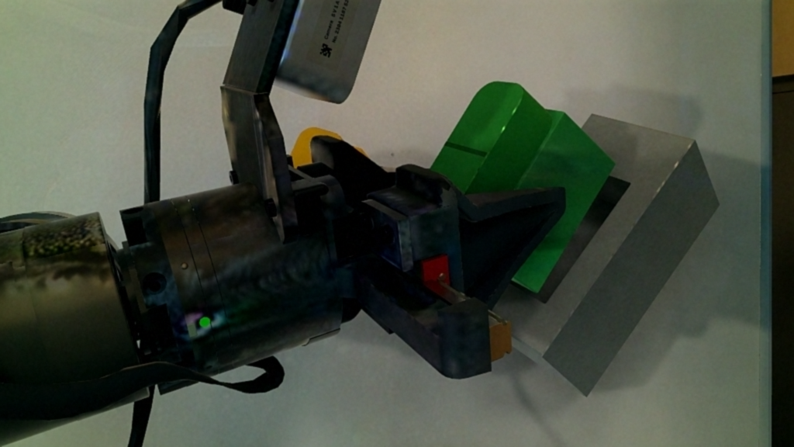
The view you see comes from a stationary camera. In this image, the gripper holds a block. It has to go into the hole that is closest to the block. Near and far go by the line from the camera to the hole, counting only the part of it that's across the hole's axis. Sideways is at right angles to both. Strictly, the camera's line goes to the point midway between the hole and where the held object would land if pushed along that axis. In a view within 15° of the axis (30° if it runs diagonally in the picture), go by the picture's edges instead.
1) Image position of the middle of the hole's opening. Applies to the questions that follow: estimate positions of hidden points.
(559, 229)
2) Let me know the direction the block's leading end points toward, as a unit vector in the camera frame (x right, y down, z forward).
[0.71, 0.45, 0.54]
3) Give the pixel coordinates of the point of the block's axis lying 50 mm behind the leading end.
(476, 158)
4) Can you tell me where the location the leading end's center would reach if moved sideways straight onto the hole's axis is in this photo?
(551, 219)
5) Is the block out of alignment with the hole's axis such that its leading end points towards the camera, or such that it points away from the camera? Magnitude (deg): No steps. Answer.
towards, 6 degrees
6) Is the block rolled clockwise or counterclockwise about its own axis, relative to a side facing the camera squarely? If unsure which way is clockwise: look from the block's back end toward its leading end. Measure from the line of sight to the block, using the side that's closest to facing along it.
counterclockwise
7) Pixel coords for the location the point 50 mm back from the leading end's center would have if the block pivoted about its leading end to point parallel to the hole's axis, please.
(499, 150)
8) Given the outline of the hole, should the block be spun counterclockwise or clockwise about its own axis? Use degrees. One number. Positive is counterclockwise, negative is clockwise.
0
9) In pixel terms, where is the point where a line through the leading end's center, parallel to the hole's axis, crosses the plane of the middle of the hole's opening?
(558, 229)
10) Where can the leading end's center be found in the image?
(551, 218)
